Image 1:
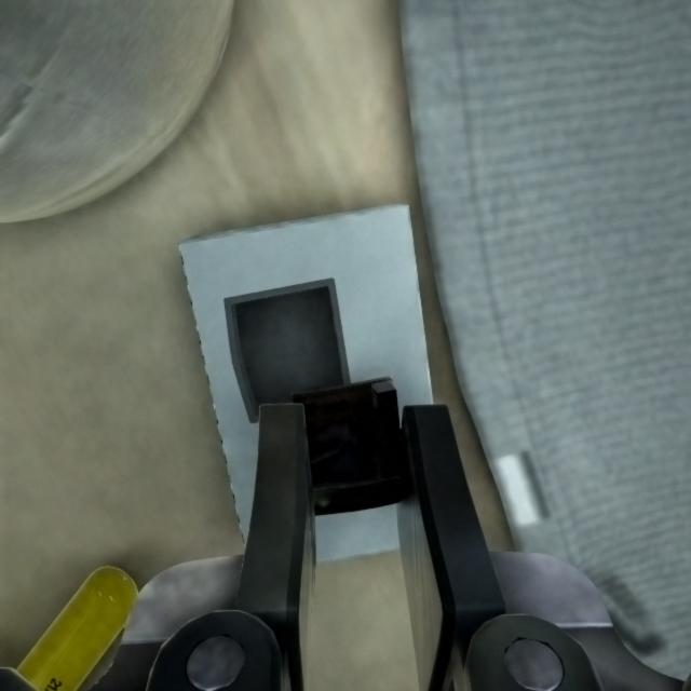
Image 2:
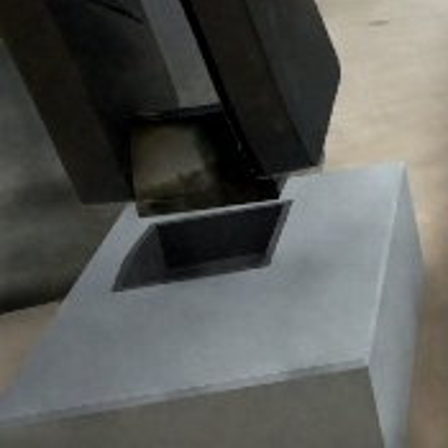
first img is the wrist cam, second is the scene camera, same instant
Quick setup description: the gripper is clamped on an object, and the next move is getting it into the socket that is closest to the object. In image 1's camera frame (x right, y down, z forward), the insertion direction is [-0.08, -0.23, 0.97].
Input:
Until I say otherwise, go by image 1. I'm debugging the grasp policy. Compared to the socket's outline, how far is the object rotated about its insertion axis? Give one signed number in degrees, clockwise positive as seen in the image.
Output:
2°
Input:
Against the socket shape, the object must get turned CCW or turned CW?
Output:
CCW
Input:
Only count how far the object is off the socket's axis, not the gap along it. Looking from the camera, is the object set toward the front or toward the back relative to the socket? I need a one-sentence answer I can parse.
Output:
It is set toward the back.
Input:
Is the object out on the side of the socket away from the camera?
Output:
Yes
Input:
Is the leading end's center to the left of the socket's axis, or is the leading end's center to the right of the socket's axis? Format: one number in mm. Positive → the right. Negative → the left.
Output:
8.6
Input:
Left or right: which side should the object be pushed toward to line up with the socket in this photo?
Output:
left
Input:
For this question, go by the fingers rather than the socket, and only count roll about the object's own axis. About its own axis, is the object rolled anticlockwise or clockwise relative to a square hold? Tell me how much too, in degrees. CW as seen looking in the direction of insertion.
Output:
anticlockwise, 6°
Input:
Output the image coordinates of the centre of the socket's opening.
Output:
[288, 352]
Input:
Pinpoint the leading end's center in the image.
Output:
[346, 440]
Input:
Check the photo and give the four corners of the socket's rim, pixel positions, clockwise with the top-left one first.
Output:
[226, 302], [329, 286], [347, 400], [249, 417]
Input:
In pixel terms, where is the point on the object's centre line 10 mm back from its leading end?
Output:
[352, 464]
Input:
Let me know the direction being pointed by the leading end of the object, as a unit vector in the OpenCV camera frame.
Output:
[-0.10, -0.23, 0.97]
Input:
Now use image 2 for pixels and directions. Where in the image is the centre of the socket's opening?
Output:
[203, 243]
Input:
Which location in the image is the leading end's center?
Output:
[223, 180]
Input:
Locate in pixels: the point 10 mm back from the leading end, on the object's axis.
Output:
[207, 104]
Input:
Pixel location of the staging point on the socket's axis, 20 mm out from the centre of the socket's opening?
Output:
[170, 103]
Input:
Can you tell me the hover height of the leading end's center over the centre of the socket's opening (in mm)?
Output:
12.7 mm
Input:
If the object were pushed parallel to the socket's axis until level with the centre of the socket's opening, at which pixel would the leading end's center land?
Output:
[245, 274]
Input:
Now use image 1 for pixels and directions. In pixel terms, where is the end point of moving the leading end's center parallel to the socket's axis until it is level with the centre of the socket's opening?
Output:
[341, 414]
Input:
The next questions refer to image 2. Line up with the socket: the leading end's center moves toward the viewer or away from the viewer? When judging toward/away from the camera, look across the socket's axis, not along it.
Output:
away
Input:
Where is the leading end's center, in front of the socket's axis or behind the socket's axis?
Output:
in front
